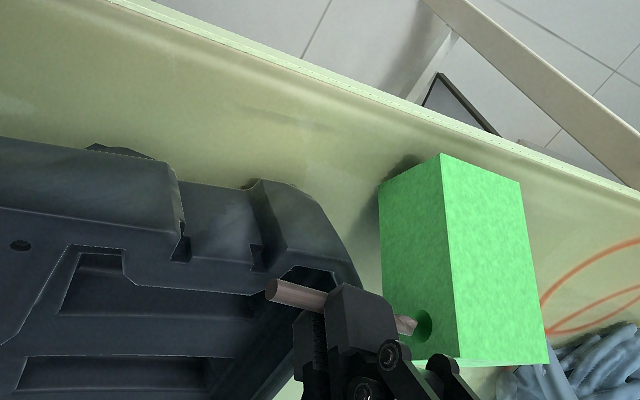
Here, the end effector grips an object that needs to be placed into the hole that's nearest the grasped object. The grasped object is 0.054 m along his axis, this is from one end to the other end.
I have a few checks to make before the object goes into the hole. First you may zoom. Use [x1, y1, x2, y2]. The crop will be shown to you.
[380, 280, 480, 380]
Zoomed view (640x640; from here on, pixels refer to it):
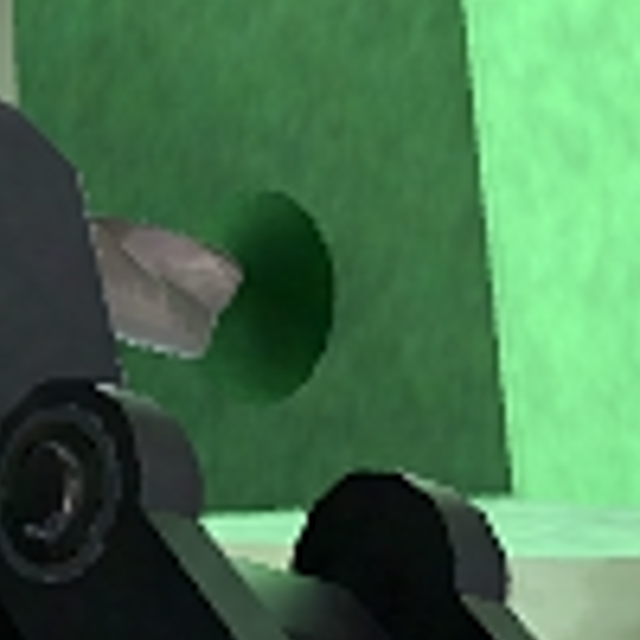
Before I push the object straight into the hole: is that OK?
Not yet. Swing the object's rear end 6 degrees toward the bottom of the picture and 4 degrees away from the viewer, pivoting on its leading end. Move the object 2.8 mm away from the viewer. Then guide it straight in.
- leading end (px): (222, 303)
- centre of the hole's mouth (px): (257, 296)
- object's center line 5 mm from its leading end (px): (152, 284)
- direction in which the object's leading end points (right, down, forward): [0.77, 0.33, 0.55]
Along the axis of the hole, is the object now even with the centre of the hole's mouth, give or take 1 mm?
no
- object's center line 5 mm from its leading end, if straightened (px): (146, 295)
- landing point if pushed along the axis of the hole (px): (297, 311)
